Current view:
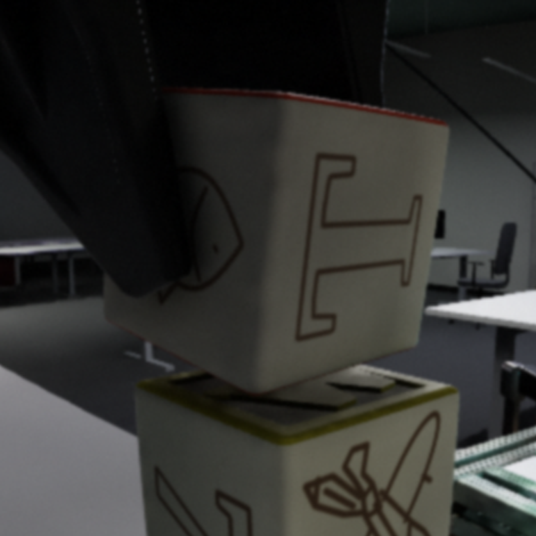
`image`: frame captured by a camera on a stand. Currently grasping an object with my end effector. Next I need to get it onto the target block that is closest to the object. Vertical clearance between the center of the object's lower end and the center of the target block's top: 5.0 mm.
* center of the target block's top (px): [295, 383]
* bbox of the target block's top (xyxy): [129, 348, 465, 442]
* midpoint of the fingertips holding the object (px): [263, 278]
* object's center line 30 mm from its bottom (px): [284, 101]
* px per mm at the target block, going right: 8.1
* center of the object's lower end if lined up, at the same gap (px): [295, 344]
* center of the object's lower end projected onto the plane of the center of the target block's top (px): [259, 372]
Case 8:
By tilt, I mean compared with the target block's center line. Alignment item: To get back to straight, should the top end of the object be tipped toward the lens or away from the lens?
The top end should be tipped 8° away from the lens.
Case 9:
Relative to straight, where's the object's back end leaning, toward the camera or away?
It's leaning toward the camera.
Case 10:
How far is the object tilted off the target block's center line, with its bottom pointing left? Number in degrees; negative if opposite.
+5
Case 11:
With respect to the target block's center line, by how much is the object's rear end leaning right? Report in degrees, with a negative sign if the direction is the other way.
+5
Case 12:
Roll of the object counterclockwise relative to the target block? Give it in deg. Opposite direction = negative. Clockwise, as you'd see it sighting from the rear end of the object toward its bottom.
+5
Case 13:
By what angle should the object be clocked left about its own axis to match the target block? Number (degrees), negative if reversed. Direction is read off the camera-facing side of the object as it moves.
+5
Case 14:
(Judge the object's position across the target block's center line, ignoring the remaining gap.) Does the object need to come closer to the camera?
Yes.
